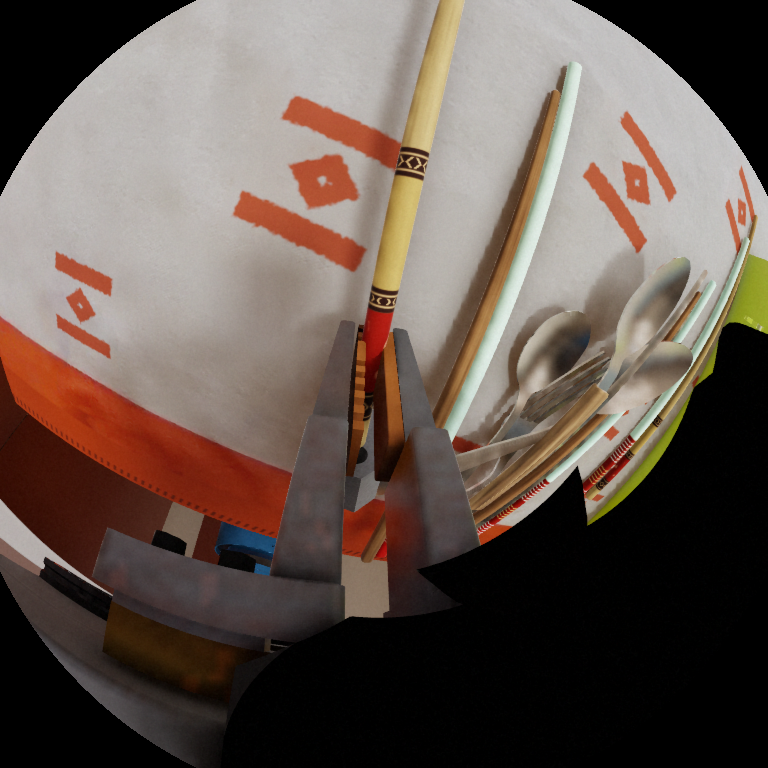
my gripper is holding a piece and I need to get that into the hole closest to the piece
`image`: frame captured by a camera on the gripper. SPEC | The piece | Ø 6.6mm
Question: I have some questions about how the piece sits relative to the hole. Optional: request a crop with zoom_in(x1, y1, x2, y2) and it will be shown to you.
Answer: zoom_in(310, 390, 410, 490)
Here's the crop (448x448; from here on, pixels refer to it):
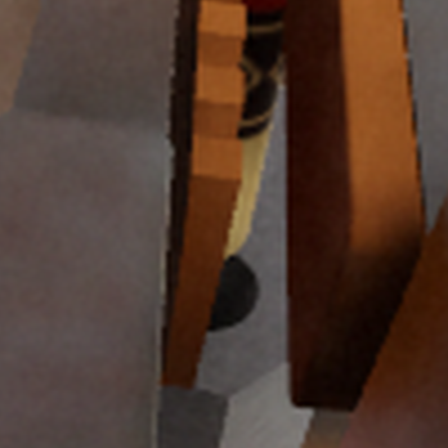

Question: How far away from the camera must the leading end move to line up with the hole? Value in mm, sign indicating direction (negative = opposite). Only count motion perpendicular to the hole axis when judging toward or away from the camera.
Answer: -2.8

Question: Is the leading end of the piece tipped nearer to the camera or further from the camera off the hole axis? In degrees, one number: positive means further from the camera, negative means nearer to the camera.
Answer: -1
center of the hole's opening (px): (201, 285)
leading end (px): (201, 233)
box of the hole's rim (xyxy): [143, 243, 258, 331]
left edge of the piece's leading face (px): (156, 225)
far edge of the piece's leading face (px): (206, 202)
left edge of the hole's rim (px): (143, 275)
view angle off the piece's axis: 44 degrees
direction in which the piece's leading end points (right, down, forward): [-0.19, 0.81, 0.56]
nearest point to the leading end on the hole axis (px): (205, 263)
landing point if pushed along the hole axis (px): (197, 256)
